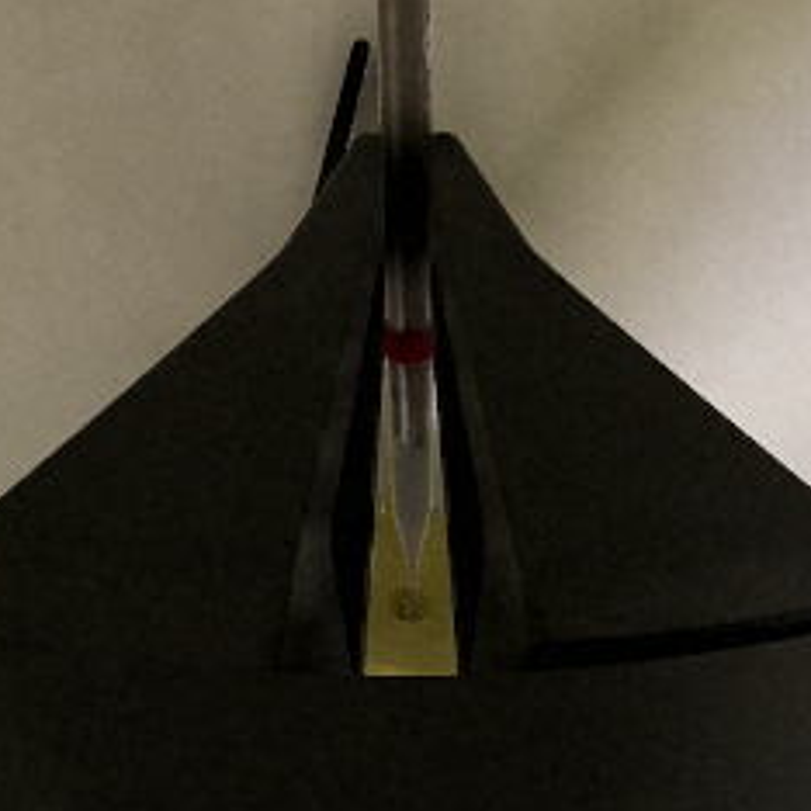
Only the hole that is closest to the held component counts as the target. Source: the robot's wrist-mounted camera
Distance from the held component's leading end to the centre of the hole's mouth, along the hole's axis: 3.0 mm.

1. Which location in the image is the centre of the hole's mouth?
(409, 604)
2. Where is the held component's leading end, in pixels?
(413, 618)
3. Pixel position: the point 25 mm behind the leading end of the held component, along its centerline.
(412, 538)
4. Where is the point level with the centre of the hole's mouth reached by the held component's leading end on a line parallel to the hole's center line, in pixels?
(409, 627)
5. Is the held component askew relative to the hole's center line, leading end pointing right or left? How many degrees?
12 degrees right
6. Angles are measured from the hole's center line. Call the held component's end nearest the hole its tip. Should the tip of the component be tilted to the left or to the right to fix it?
The tip should be tilted to the left.
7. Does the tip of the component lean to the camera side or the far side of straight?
It leans to the far side, by 11°.
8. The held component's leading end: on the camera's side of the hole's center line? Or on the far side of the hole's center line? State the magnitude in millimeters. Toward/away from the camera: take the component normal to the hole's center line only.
5.9 mm to the camera's side
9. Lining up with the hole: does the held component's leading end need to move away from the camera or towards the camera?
away
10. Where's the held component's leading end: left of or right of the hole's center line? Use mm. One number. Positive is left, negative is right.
-1.7
